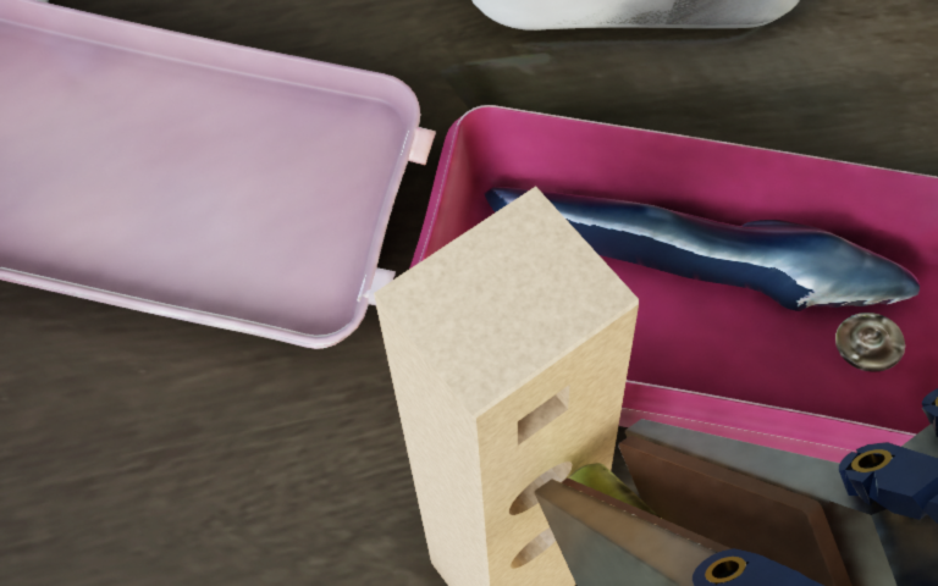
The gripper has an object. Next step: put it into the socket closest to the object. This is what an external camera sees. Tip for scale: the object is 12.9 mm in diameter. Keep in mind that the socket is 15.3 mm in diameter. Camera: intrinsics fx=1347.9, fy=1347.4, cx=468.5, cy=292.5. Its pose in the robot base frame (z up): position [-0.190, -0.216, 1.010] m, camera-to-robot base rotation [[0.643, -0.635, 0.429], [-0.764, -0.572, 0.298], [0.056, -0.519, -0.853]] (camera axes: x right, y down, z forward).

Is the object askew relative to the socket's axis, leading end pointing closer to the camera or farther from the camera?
farther

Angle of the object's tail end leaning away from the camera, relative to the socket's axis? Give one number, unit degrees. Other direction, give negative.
-15

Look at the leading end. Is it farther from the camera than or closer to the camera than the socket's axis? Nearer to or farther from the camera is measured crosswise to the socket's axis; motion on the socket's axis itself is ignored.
farther

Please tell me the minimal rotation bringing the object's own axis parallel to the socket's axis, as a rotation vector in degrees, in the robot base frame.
[16, -4, 0]

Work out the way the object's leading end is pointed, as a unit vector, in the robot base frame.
[0.23, 0.93, -0.28]

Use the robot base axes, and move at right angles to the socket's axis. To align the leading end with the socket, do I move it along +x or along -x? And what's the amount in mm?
-x, 8.5 mm

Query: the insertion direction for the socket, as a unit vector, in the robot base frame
[0.23, 0.97, 0.00]

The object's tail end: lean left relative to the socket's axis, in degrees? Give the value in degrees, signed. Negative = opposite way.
-5

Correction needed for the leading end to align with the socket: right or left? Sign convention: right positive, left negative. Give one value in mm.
-6.1

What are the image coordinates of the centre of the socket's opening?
x=540, y=488

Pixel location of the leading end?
x=579, y=486

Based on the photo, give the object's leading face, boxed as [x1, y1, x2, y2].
[554, 460, 604, 511]

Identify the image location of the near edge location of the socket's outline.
x=533, y=480

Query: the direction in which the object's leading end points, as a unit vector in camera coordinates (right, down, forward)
[-0.58, -0.53, 0.61]

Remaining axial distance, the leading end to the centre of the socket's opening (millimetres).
2.3 mm

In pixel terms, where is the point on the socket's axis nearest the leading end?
x=548, y=497

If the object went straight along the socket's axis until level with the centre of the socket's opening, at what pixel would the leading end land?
x=572, y=477
